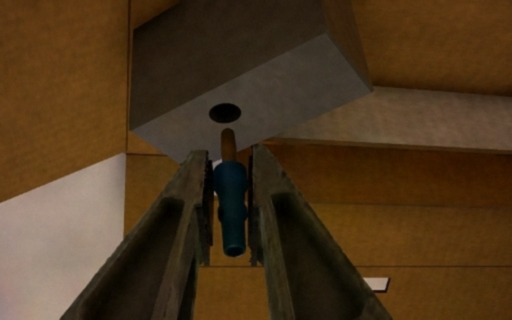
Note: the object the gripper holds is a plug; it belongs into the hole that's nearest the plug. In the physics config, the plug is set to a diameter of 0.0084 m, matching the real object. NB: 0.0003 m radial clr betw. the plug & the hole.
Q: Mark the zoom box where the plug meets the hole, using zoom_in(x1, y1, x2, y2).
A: zoom_in(150, 70, 320, 240)
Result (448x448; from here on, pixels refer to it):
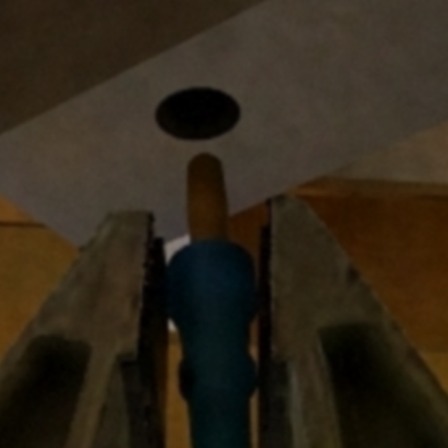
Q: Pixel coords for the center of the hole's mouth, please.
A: (197, 114)
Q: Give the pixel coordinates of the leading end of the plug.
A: (204, 159)
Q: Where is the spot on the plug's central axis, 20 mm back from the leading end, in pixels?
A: (213, 307)
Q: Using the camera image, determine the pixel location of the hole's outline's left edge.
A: (154, 117)
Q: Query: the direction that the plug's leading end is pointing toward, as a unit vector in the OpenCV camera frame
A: [-0.08, -0.72, 0.69]
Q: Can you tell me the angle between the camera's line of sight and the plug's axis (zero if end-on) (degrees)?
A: 43°
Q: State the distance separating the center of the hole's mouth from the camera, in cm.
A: 15.9 cm
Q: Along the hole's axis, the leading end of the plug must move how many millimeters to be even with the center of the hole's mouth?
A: 7 mm
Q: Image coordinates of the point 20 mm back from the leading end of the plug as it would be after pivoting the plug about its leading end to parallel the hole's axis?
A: (216, 329)
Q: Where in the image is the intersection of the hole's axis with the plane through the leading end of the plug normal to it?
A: (201, 169)
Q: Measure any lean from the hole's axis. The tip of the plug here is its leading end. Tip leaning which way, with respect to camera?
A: Away from the camera.
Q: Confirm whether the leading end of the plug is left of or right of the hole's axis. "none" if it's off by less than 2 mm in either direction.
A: none
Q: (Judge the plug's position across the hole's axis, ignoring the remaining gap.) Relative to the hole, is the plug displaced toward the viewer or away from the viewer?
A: Toward the viewer
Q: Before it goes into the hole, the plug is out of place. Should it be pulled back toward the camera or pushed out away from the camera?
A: Pushed out
